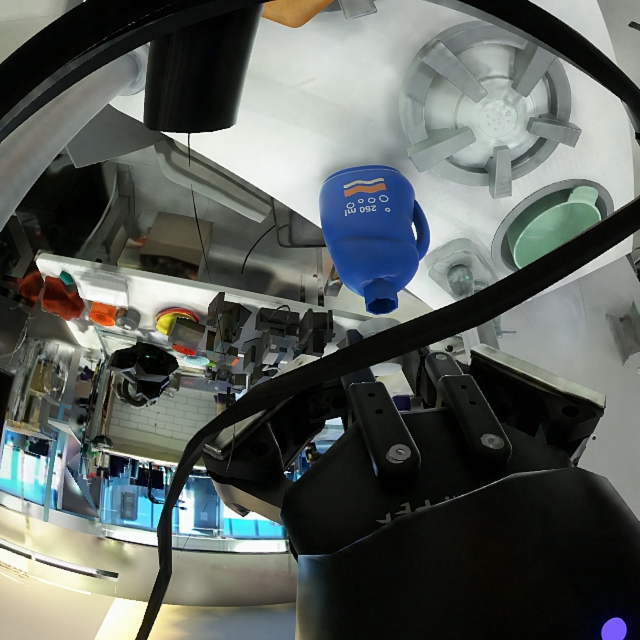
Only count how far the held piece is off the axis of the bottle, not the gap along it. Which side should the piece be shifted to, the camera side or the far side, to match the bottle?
The far side, 4 mm.
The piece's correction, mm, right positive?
3 mm
